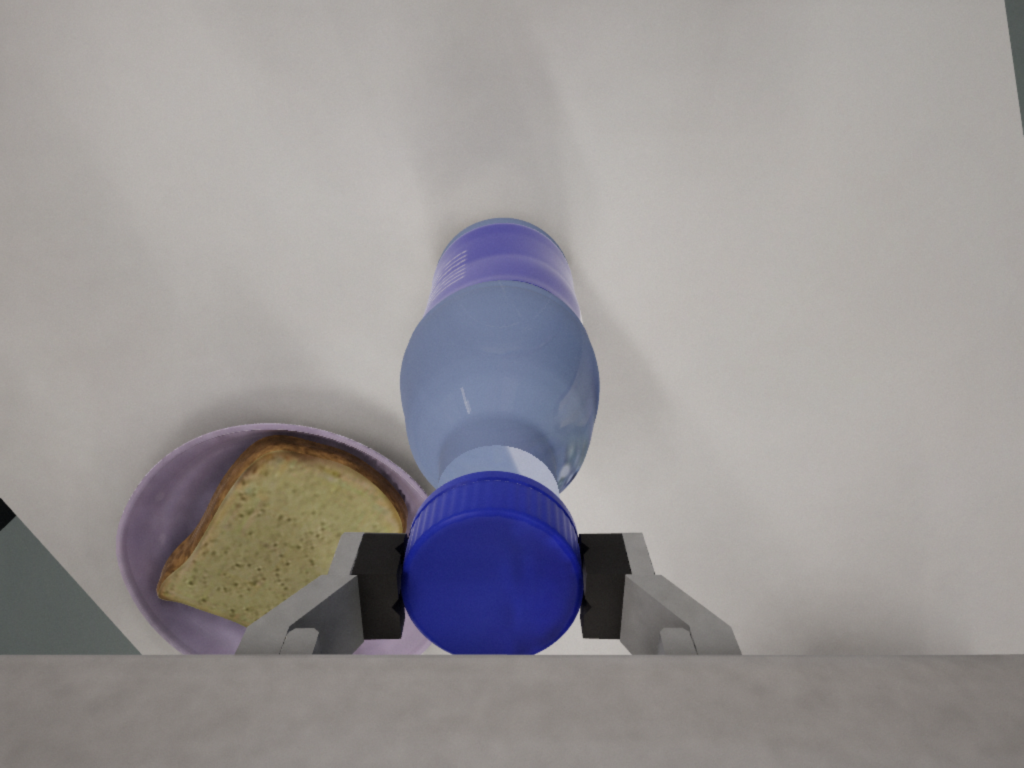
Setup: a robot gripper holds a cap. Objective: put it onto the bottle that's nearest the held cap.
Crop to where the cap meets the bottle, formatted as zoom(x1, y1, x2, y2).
zoom(290, 280, 660, 650)
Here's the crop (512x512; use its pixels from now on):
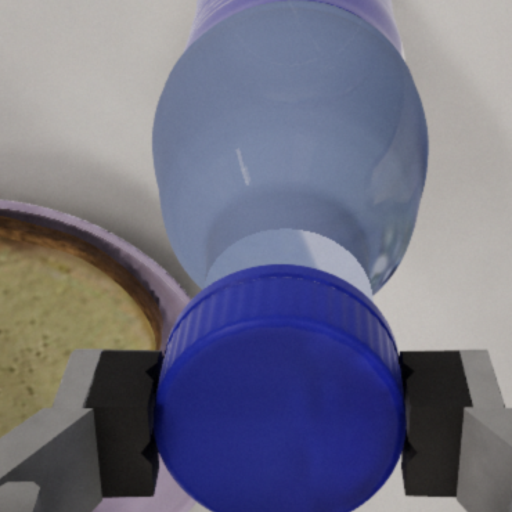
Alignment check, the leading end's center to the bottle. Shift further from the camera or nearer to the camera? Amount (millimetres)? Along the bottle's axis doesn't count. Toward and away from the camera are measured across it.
7 mm further
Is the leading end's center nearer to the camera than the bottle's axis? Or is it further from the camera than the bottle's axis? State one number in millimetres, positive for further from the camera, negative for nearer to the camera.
-7
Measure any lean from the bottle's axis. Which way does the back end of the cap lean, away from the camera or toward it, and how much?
Toward the camera, 6 degrees.
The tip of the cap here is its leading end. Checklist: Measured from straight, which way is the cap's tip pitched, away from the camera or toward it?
The tip is pitched 6° away from the camera.
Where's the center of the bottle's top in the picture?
[289, 302]
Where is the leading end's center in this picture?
[281, 368]
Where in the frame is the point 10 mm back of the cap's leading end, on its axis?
[280, 401]
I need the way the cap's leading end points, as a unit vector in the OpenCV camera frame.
[0.00, -0.32, 0.95]
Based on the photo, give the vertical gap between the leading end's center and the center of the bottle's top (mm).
30
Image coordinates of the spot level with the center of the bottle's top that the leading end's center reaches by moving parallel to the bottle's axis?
[283, 274]
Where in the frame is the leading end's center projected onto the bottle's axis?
[288, 399]
